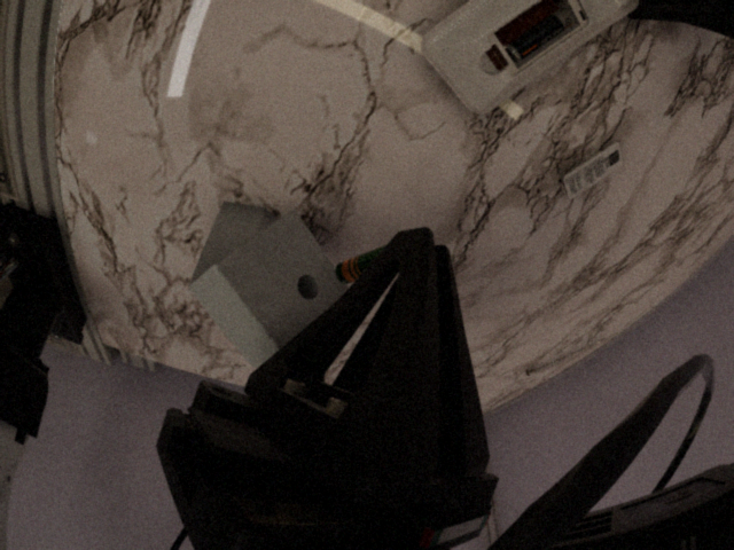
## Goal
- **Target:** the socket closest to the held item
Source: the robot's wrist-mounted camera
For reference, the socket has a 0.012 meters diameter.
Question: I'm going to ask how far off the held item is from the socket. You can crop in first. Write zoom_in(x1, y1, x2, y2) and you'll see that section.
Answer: zoom_in(270, 220, 390, 340)
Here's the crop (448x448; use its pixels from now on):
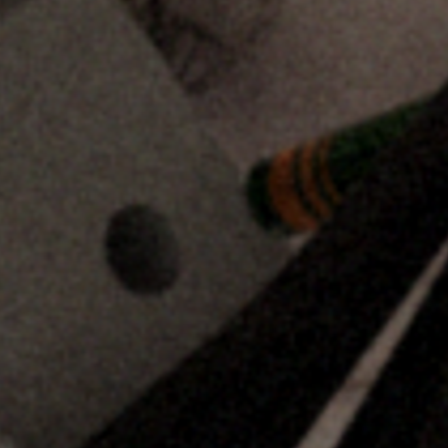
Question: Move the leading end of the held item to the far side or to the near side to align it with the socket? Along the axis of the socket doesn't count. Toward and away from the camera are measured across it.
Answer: near side
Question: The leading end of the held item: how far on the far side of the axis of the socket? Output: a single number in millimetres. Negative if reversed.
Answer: 7
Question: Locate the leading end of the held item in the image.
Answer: [270, 200]
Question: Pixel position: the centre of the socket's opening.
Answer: [143, 250]
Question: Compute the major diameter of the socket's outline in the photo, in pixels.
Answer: 95 px
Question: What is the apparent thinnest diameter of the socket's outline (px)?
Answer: 74 px
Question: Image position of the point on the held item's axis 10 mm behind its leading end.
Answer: [329, 179]
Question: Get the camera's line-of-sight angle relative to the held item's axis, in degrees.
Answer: 45 degrees
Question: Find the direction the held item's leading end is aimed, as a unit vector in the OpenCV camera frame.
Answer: [-0.72, 0.23, 0.65]
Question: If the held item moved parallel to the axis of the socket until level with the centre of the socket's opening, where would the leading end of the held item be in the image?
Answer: [180, 234]
